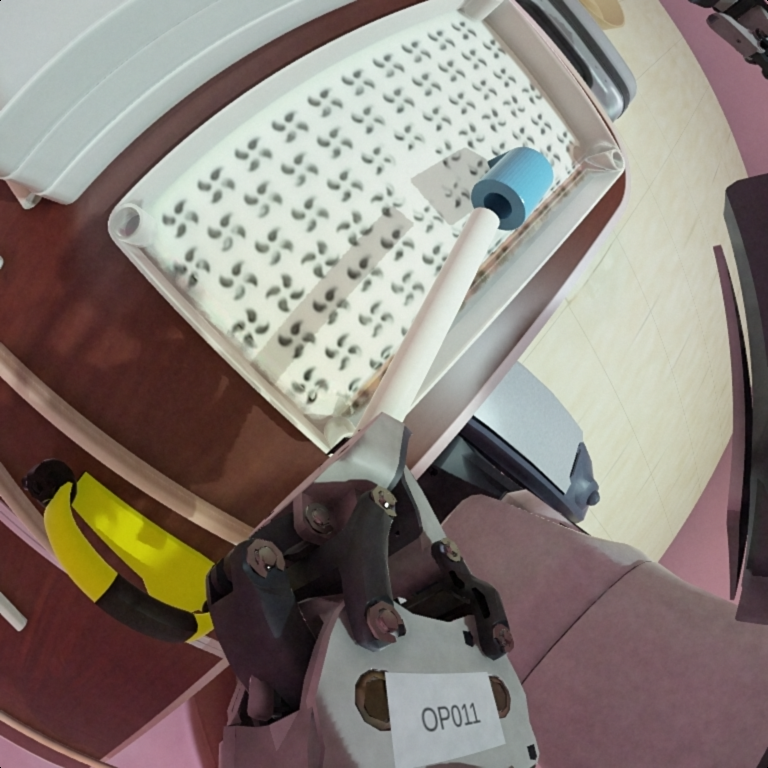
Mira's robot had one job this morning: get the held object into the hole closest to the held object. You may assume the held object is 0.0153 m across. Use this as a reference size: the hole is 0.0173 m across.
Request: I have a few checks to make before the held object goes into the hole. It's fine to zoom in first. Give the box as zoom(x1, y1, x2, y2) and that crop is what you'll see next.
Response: zoom(410, 160, 540, 290)
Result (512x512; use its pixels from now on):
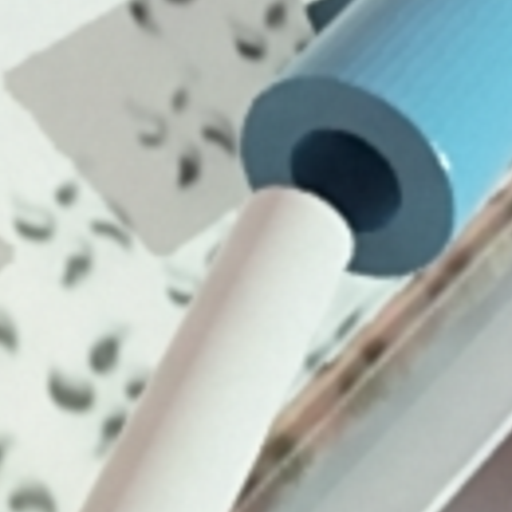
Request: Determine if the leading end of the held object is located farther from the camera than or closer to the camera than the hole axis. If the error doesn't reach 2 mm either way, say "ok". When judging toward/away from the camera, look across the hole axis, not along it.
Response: closer
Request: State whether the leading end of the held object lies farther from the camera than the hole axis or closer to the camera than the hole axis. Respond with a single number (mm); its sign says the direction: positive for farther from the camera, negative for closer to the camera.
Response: -3.6
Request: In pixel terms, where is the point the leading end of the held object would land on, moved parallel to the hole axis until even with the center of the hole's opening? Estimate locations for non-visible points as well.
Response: [354, 164]
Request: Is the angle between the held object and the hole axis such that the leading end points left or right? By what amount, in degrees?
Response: left, 10°
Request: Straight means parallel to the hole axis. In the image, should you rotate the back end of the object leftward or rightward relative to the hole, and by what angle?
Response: Leftward, 10°
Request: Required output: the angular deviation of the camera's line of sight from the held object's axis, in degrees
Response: 49°
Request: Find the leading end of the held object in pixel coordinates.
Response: [296, 230]
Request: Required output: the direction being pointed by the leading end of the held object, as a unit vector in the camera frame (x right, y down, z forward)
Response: [0.46, -0.87, 0.20]
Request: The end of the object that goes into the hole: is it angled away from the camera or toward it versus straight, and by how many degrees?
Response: Toward the camera, 3°
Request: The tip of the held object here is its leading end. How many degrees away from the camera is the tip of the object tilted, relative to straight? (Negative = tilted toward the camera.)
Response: -3°
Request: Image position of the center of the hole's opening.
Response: [344, 181]
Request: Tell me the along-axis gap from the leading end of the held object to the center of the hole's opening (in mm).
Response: 17.9 mm
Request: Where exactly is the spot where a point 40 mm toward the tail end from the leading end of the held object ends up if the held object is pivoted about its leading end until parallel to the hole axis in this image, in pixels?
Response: [139, 414]
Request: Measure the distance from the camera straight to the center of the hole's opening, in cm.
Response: 21.4 cm
